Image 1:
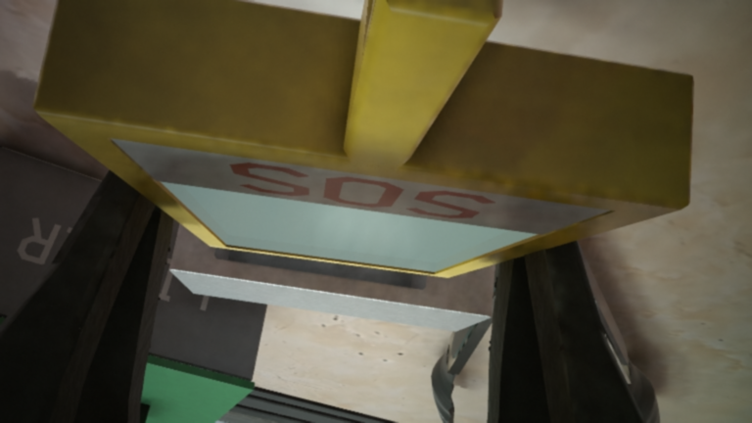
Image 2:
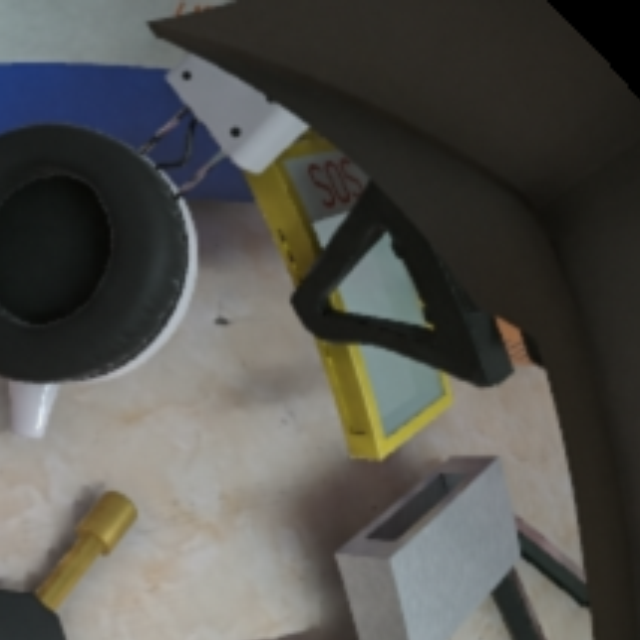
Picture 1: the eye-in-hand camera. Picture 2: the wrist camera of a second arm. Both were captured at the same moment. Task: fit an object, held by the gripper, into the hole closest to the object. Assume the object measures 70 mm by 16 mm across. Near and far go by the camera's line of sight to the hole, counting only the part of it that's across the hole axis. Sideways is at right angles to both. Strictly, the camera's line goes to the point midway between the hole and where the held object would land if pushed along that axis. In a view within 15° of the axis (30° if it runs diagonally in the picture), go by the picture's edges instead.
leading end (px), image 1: (334, 235)
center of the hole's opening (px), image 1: (324, 249)
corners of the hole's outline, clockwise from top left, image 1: (223, 208), (430, 240), (425, 290), (213, 258)
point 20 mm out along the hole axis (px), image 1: (327, 235)
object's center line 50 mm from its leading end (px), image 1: (345, 204)
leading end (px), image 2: (405, 428)
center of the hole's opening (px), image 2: (420, 504)
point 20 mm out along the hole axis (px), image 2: (408, 460)
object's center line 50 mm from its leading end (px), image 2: (371, 310)
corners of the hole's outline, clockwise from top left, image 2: (363, 538), (441, 473), (470, 473), (395, 541)
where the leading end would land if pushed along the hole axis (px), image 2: (428, 502)
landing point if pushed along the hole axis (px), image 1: (329, 258)

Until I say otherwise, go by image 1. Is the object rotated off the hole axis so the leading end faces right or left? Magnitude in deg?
right, 1°

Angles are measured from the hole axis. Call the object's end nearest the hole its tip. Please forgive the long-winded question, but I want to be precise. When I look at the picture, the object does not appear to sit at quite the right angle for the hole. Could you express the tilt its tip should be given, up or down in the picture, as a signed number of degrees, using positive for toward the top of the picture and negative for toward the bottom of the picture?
-6°

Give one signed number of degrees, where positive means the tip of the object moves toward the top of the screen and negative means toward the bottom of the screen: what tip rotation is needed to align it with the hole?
-6

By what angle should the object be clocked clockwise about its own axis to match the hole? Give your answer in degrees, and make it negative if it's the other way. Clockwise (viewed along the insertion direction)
1

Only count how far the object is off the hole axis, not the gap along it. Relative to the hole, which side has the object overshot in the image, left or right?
Right

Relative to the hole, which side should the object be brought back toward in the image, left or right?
Left

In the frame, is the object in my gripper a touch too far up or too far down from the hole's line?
down

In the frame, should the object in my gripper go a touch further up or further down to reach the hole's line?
up

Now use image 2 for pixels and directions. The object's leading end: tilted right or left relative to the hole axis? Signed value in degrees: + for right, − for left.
-5
